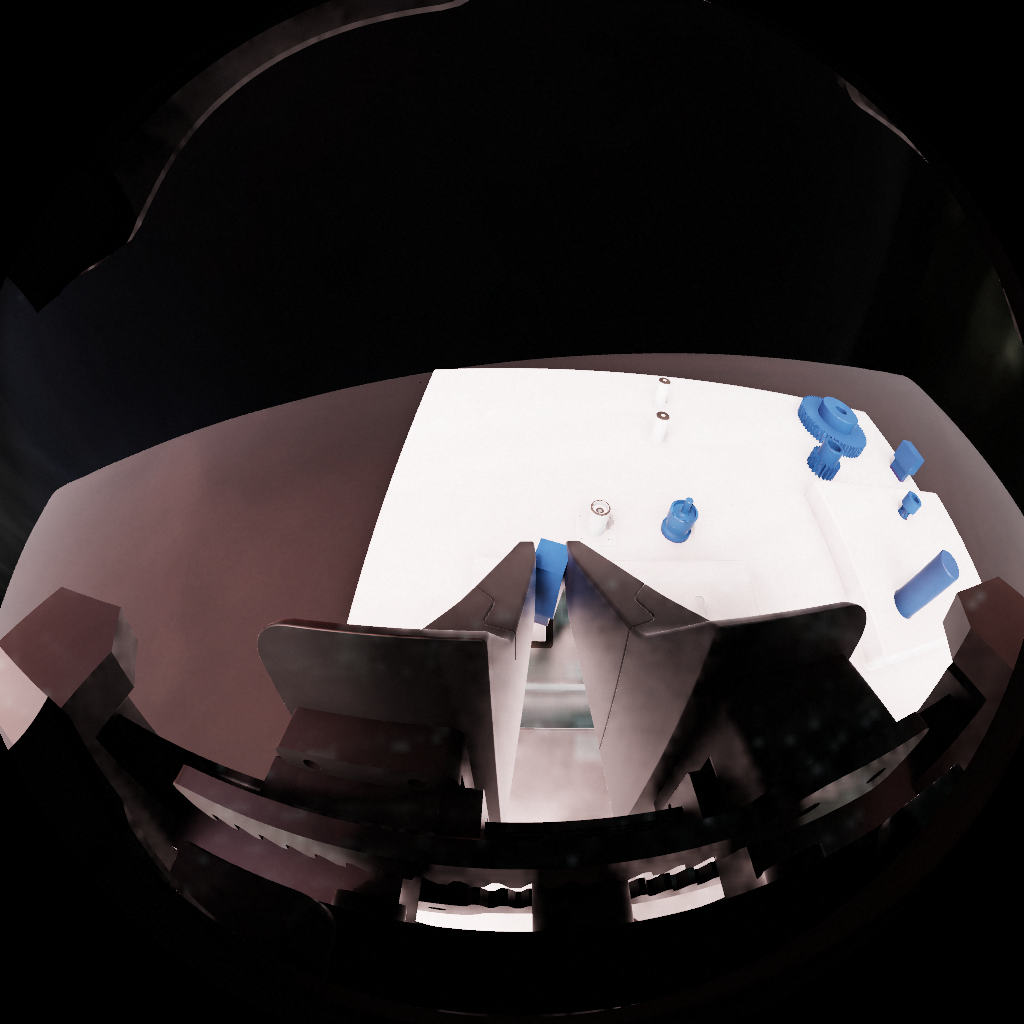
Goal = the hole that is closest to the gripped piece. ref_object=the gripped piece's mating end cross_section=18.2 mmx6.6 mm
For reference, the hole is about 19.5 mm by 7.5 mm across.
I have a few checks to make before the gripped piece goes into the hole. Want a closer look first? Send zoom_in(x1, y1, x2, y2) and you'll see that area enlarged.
zoom_in(460, 520, 620, 680)
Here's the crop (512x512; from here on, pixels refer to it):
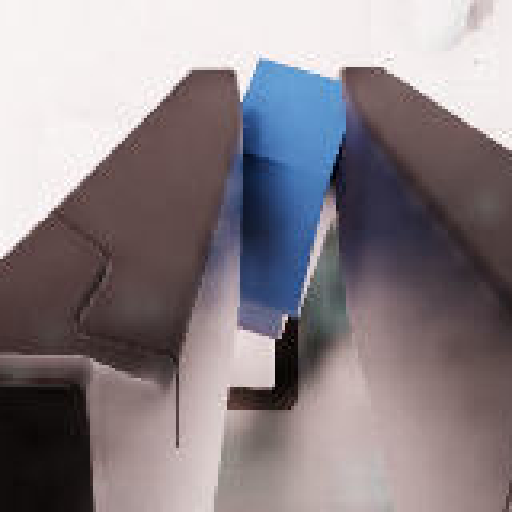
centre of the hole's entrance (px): x=243, y=307
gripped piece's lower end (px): x=275, y=253
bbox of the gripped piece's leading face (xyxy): [214, 171, 332, 340]
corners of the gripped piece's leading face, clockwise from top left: x=272, y=171, x=332, y=189, x=279, y=340, x=214, y=320
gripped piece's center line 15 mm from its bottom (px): x=285, y=179
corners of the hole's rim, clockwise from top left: x=212, y=229, x=277, y=231, x=275, y=388, x=206, y=386
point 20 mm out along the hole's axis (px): x=249, y=226
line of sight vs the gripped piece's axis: 27°
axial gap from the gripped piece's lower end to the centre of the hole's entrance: 14.7 mm
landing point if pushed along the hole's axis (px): x=268, y=310
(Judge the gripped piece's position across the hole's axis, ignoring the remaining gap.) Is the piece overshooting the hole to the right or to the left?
right
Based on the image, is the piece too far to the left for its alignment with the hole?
No
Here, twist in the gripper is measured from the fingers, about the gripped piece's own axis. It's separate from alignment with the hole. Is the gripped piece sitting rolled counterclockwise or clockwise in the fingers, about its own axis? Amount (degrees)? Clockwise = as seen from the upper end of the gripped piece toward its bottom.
20° clockwise
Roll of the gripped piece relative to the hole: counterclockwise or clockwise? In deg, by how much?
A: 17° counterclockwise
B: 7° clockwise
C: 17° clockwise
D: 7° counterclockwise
C
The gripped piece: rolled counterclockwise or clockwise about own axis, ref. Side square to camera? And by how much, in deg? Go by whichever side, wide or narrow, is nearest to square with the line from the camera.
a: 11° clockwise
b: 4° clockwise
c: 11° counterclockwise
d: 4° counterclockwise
a
